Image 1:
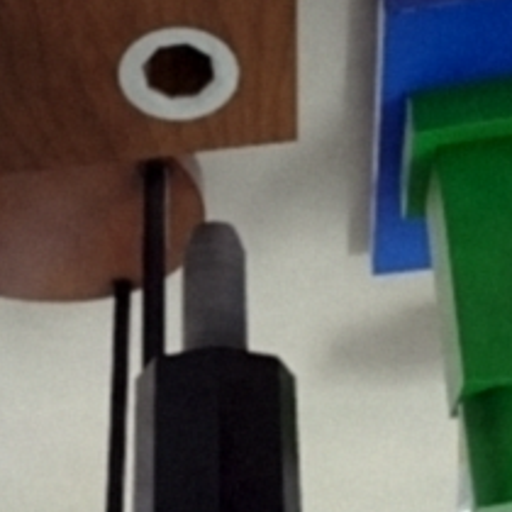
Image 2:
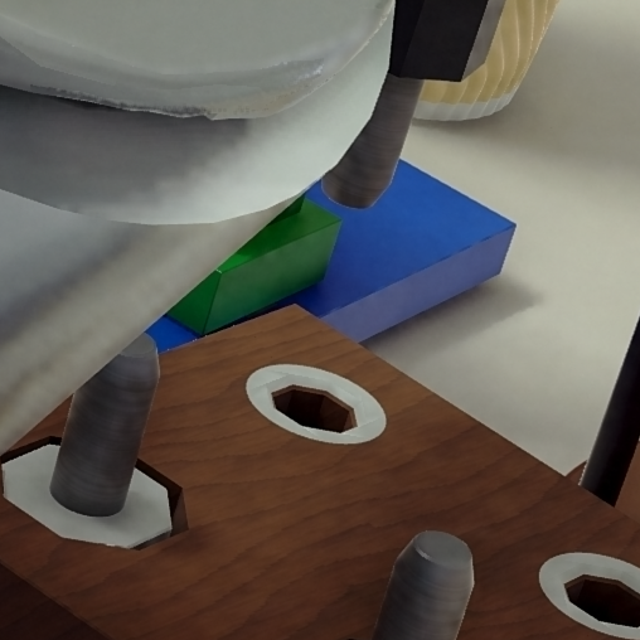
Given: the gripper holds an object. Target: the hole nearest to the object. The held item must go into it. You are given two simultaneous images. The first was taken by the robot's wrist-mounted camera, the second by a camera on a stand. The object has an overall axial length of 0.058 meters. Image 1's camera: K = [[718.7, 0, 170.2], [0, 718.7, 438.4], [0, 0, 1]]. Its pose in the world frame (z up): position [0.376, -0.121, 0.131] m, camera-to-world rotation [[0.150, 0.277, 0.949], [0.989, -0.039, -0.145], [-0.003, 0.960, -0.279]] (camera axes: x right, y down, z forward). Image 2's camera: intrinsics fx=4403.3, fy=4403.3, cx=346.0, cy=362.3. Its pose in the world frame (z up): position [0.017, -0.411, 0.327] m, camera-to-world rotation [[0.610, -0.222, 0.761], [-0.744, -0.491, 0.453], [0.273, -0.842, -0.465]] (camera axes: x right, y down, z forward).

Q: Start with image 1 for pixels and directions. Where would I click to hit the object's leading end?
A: (213,232)
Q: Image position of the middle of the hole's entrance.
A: (178,77)
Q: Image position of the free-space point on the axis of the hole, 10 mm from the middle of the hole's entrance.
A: (178,126)
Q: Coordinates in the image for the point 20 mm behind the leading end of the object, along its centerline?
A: (214,350)
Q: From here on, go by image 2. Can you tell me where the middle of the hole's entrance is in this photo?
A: (316,403)
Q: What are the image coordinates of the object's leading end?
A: (347,196)
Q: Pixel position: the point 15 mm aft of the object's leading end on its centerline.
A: (379,100)
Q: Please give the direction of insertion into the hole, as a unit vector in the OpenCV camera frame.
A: [-0.27, 0.84, 0.46]
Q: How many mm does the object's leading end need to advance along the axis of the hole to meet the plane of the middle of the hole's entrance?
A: 30 mm
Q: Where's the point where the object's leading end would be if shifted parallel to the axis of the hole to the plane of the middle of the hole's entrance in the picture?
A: (288,383)
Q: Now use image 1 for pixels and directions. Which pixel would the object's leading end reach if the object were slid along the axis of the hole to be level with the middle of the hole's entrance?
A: (210,74)
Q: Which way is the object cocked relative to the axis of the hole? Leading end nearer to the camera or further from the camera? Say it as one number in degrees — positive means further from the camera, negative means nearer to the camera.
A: -1
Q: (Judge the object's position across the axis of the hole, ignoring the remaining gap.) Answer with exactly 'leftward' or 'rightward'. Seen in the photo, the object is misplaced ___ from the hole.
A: rightward
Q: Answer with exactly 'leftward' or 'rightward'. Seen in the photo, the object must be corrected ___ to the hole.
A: leftward
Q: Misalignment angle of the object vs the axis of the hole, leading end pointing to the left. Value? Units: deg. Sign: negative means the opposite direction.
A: 0
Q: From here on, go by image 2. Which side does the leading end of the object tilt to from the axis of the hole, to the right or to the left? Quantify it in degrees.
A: 1° left
